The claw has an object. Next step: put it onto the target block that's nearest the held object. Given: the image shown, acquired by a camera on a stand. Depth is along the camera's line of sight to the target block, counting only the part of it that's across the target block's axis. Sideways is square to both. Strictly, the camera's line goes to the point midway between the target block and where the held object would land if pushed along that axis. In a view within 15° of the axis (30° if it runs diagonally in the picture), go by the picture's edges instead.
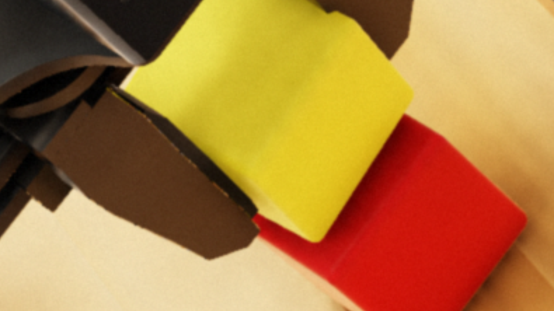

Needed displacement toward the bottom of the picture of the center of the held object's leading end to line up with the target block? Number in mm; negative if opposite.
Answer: 1.3
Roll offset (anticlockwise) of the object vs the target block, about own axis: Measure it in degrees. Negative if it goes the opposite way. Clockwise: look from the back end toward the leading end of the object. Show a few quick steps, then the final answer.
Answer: Across its leading end, its midline runs from [250, 210] to [350, 58]
Matched to the target block, that would run from [243, 206] to [357, 62]
So it's rolled about 6° anticlockwise
Answer: 6
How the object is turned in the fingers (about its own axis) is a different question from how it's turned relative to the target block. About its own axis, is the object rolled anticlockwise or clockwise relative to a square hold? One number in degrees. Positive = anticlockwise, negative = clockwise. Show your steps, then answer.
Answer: Across its leading end, its midline runs from [250, 210] to [350, 58]
Square in the fingers, that would run from [244, 206] to [356, 62]
So it's rolled about 6° anticlockwise
Answer: 6
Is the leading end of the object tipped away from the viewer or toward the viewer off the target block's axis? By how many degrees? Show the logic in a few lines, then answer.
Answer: Leading end at [300, 134]
20 mm back along its center line: [255, 84]
If it were straight, that would be at [232, 72]
The difference has a component of 21.9 px toward the viewer
At about 4.13 px/mm, that's 21.9 / 4.13 = 5.3 mm
Its back end leans asin(5.3 / 20) = 15° that way, so its leading end points away from the viewer
Answer: away, 15 degrees
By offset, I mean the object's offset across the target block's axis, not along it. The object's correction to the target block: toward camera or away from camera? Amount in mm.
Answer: Toward camera, 5.4 mm.
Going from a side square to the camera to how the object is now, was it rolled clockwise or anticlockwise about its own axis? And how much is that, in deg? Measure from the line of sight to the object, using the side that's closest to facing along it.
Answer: anticlockwise, 17 degrees
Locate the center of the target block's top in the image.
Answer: [332, 173]
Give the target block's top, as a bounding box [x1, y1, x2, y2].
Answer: [226, 70, 441, 281]
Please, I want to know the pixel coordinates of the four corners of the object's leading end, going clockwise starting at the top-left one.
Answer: [281, 24], [419, 93], [320, 248], [183, 174]
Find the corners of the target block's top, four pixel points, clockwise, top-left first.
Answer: [335, 70], [441, 134], [329, 281], [226, 212]
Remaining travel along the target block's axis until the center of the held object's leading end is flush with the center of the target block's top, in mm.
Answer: 6.1 mm
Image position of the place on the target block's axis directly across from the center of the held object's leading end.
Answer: [312, 155]
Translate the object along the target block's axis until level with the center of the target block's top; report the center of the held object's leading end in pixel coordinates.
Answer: [320, 152]
